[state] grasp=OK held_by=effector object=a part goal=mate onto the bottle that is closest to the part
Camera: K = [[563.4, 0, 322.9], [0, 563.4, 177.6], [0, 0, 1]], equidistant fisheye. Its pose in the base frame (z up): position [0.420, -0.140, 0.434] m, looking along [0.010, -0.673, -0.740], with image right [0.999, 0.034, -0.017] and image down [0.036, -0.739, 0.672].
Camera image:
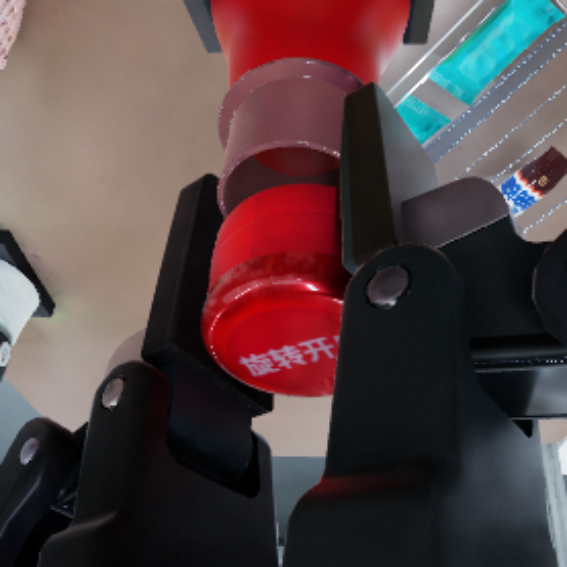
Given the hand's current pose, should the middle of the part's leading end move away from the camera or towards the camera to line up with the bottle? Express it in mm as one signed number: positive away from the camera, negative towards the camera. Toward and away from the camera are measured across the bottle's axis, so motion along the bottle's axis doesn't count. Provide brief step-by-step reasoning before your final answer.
Leading end at (306, 252), bottle at (294, 203)
Gap along the axis ≈ 2.9 mm
Pushed straight on, it lands at (307, 238)
Its miss has a component of 33.8 px away from the camera
Scale that way ≈ 4.43 px/mm
Offset = 33.8 / 4.43 = 7.6 mm
Answer: -7.6
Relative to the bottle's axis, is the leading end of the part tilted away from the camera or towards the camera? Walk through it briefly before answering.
If it were straight, the part would be seen about 50° from end-on
It's seen about 45° from end-on
Its rear end leans 50 - 45 = 5° towards the camera, so its leading end points away from the camera
Answer: away
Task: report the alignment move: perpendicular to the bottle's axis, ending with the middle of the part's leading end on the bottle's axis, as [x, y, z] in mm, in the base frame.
[-2.0, 7.7, 0.0]
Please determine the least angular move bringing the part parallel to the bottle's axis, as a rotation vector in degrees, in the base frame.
[5, 0, 0]
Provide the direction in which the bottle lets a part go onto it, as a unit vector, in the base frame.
[0.00, 0.00, -1.00]
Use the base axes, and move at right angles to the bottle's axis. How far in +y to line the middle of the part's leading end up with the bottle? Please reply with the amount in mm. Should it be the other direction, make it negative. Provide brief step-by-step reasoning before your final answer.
Move right ≈ -2.3 mm, along [1.00, -0.04, 0.00]
Move away from the camera ≈ -7.6 mm, along [-0.04, -1.00, 0.00]
y: -2.3 × -0.04 + -7.6 × -1.0 = 7.7 mm
Answer: +7.7
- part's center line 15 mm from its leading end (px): (303, 329)
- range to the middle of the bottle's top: 8.4 cm
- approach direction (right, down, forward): [0.02, -0.67, 0.74]
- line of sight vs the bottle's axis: 45°
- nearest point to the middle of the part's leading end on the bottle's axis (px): (293, 217)
